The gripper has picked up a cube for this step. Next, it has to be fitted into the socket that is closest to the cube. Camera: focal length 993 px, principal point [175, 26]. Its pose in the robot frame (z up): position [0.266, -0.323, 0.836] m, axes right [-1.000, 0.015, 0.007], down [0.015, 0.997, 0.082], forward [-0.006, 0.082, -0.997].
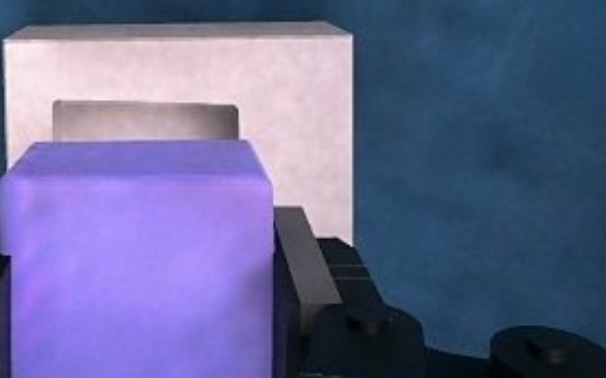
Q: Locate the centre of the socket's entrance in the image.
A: [146, 189]
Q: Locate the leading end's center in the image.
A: [145, 241]
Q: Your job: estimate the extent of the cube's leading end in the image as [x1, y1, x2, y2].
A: [26, 131, 261, 352]
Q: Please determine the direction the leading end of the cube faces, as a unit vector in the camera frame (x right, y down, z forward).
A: [-0.01, -0.05, 1.00]
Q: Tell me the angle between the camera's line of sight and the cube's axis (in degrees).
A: 15
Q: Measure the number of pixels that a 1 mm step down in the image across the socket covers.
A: 4.3
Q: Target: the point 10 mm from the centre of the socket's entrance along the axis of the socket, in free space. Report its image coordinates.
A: [145, 201]
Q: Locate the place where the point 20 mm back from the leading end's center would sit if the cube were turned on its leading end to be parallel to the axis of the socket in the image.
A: [141, 281]
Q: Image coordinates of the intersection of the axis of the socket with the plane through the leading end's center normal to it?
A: [138, 273]
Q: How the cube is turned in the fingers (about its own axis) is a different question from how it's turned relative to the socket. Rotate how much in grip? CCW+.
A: -3°
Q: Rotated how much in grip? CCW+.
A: +3°
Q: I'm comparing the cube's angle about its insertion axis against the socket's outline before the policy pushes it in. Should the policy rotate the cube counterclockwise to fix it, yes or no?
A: No.
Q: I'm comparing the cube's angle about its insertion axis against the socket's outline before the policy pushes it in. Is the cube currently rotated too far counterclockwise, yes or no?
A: Yes.
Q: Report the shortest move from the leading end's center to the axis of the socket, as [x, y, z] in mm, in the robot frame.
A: [1.2, 5.5, 0.0]
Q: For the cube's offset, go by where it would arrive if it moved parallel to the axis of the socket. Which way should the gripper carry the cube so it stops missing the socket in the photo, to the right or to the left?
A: It should carry it to the left.
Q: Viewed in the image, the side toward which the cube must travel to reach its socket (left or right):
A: Left
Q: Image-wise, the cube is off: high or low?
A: High
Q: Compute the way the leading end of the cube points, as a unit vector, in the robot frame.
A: [0.01, 0.03, -1.00]
